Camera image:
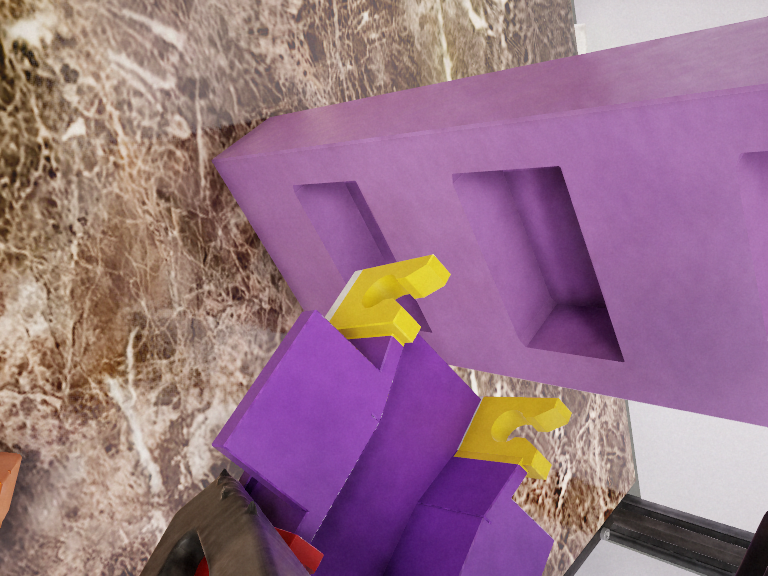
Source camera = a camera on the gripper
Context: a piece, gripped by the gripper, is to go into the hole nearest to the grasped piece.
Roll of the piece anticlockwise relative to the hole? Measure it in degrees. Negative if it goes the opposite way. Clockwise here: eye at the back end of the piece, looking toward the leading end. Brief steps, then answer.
Across its leading end, its midline runs from (390, 262) to (526, 411)
Matched to the hole, that would run from (407, 261) to (509, 409)
So it's rolled about 11° anticlockwise
Answer: 11
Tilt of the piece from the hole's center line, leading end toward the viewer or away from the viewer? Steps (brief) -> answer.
If it were straight, the piece would be seen about 58° from end-on
It's seen about 62° from end-on
Its back end leans 62 - 58 = 4° away from the viewer, so its leading end points toward the viewer
Answer: Toward
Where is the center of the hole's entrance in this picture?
(538, 269)
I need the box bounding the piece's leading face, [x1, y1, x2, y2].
[352, 253, 572, 412]
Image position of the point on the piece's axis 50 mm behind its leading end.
(367, 529)
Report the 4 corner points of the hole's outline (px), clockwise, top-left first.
(448, 173), (560, 165), (625, 362), (521, 346)
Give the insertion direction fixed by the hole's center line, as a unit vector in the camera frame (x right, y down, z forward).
[0.59, -0.63, 0.51]
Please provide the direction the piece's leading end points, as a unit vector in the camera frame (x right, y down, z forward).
[0.46, -0.74, 0.48]
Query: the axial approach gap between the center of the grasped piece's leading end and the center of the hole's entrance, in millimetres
32.4 mm
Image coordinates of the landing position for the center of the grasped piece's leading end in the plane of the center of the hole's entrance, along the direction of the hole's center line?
(525, 262)
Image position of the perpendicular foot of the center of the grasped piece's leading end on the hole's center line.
(476, 350)
